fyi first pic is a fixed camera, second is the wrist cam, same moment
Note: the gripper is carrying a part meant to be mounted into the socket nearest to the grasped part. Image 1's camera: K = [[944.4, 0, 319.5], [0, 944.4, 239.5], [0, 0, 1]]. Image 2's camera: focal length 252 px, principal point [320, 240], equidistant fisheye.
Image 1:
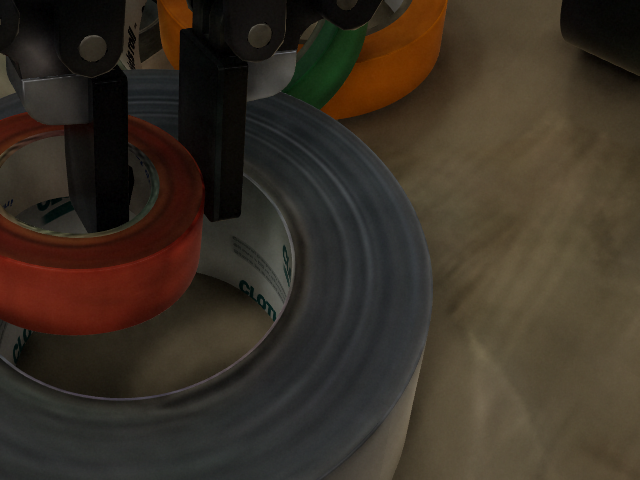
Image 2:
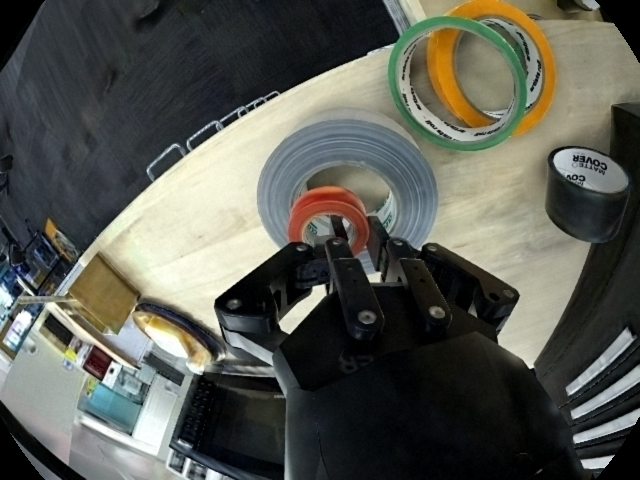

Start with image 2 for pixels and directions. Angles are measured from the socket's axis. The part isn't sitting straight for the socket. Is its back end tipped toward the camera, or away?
Toward
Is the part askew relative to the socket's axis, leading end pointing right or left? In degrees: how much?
9° left
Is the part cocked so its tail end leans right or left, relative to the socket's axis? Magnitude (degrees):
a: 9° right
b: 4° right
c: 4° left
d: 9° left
a
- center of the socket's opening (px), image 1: [133, 258]
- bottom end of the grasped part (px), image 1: [77, 244]
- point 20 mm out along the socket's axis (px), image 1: [124, 198]
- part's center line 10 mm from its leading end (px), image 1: [77, 211]
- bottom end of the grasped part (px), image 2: [328, 219]
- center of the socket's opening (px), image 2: [345, 212]
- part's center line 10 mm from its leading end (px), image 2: [328, 227]
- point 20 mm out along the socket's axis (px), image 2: [344, 229]
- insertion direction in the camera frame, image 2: [0.13, -0.64, 0.75]
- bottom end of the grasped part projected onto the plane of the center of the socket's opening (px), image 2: [329, 211]
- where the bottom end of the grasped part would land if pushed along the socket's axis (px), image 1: [84, 274]
